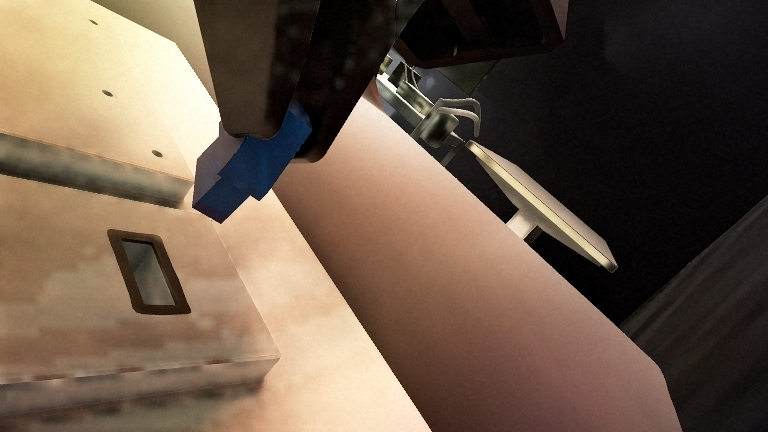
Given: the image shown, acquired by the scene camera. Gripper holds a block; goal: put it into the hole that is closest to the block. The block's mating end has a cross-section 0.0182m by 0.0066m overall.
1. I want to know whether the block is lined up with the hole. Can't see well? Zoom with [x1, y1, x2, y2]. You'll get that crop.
[30, 0, 430, 400]
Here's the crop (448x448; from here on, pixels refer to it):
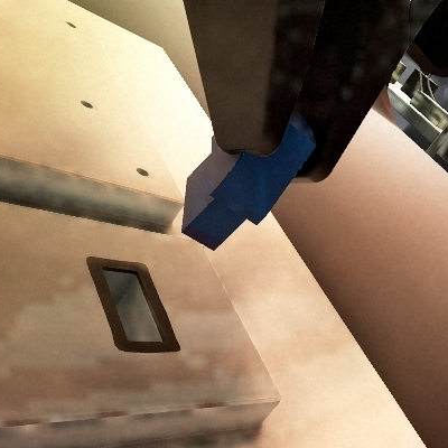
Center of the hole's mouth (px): [133, 303]
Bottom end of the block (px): [199, 212]
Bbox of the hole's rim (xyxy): [100, 266, 167, 342]
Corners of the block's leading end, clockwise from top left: [186, 177], [215, 196], [214, 251], [181, 232]
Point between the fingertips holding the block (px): [273, 170]
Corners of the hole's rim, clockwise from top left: [100, 266], [138, 270], [167, 342], [127, 341]
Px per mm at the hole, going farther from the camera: 3.4
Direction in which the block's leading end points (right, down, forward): [-0.73, 0.63, 0.26]
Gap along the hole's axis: 21.7 mm
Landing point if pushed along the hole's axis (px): [143, 295]
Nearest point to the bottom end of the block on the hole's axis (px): [190, 218]

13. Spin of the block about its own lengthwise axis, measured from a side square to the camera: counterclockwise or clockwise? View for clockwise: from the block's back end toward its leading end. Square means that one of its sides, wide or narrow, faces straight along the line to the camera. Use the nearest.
Counterclockwise

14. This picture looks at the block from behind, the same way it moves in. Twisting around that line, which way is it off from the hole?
Clockwise.

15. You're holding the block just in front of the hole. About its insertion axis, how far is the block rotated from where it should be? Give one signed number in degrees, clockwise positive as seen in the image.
+21°

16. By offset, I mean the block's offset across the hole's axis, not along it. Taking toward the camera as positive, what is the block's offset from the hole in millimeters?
-3.8 mm

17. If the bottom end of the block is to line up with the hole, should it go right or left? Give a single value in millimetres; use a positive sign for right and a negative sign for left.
-0.8
